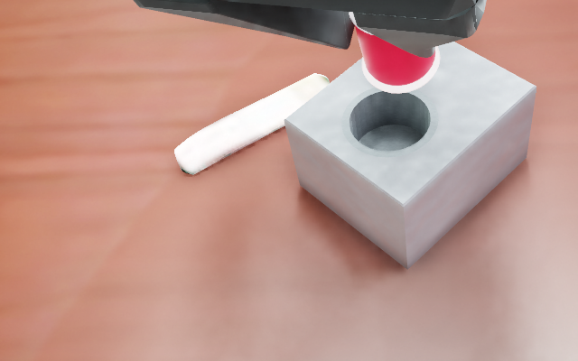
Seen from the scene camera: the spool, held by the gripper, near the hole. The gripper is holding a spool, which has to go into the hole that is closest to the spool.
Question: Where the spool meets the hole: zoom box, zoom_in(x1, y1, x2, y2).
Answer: zoom_in(280, 0, 480, 200)
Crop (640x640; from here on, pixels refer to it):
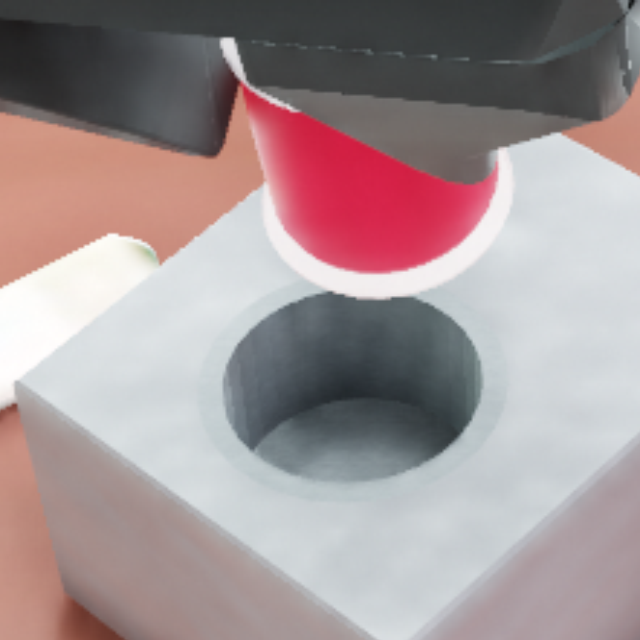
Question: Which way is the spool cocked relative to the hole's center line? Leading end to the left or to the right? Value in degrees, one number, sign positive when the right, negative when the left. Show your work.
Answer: Leading end at (387, 197)
10 mm back along its center line: (375, 129)
If it were straight, that would be at (382, 115)
The difference has a component of 8.3 px to the left
At about 11.52 px/mm, that's 8.3 / 11.52 = 0.7 mm
Its top leans asin(0.7 / 10) = 4° that way, so its leading end points to the right
=> +4
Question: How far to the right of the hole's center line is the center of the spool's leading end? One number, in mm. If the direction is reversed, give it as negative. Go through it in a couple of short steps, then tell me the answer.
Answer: Leading end at (387, 197), hole at (351, 382)
Gap along the axis ≈ 18.3 mm
Pushed straight in, it lands at (395, 332)
Its miss has a component of 47.4 px to the right
Scale that way ≈ 10.46 px/mm
Offset = 47.4 / 10.46 = 4.5 mm
=> +4.5
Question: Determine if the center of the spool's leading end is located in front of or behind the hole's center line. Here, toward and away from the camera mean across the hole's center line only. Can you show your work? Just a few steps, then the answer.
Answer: Leading end at (387, 197), hole at (351, 382)
Gap along the axis ≈ 18.3 mm
Pushed straight in, it lands at (395, 332)
Its miss has a component of 46.3 px away from the viewer
Scale that way ≈ 7.67 px/mm
Offset = 46.3 / 7.67 = 6.0 mm
=> behind
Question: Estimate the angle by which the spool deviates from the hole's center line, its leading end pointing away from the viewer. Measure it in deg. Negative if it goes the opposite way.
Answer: +9
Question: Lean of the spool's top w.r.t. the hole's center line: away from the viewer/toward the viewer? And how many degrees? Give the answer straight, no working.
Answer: 9 degrees toward
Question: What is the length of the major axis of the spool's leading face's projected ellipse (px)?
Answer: 252
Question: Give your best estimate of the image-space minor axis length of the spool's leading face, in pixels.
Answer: 198
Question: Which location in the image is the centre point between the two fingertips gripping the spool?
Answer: (351, 97)
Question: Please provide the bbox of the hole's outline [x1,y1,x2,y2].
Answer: [222, 288, 483, 483]
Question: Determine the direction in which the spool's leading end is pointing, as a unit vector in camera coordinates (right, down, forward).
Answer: [0.23, 0.46, 0.85]
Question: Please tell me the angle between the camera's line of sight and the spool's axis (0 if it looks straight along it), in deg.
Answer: 37
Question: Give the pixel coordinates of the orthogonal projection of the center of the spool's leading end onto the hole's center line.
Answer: (340, 248)
